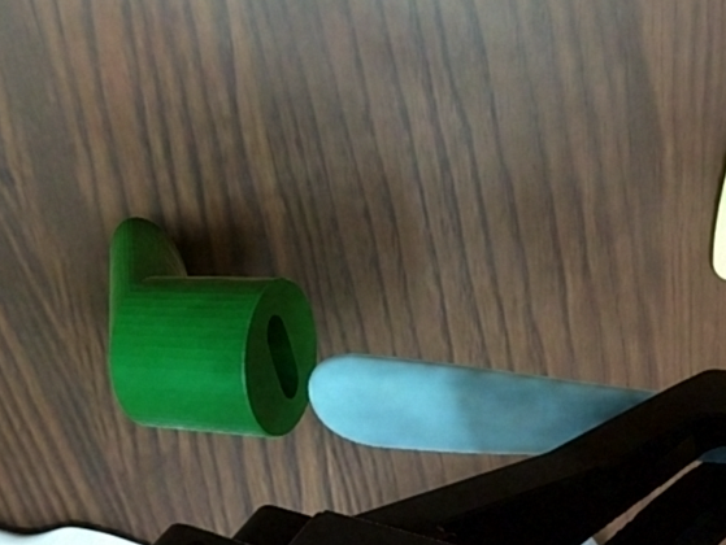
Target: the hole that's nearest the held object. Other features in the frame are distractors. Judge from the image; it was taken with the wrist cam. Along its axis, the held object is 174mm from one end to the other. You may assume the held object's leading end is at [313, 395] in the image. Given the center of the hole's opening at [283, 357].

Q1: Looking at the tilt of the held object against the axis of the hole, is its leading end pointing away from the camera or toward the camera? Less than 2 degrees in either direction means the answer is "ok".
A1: Away

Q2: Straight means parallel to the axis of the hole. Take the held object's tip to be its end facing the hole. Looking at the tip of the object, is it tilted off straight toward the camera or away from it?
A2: Away

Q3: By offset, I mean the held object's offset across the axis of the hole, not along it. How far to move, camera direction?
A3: 24.5 mm away from the camera.

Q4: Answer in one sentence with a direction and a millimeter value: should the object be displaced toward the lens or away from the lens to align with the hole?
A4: It should be displaced 24.5 mm away from the lens.

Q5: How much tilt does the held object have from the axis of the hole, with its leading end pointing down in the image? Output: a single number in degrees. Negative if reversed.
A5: -0.7

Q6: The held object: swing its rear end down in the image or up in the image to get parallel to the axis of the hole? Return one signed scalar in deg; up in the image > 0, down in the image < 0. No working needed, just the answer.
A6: 0.7

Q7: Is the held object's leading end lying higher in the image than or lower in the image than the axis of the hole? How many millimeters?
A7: Lower, 8.1 mm

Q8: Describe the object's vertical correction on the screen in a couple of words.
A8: Move it up

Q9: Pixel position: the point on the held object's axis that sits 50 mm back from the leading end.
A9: [542, 416]

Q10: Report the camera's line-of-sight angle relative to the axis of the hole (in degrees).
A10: 62.7 degrees

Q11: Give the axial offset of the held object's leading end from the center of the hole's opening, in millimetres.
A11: 20.5 mm

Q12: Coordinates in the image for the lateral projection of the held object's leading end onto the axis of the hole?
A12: [361, 361]

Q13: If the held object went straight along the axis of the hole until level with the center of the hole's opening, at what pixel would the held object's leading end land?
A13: [229, 389]
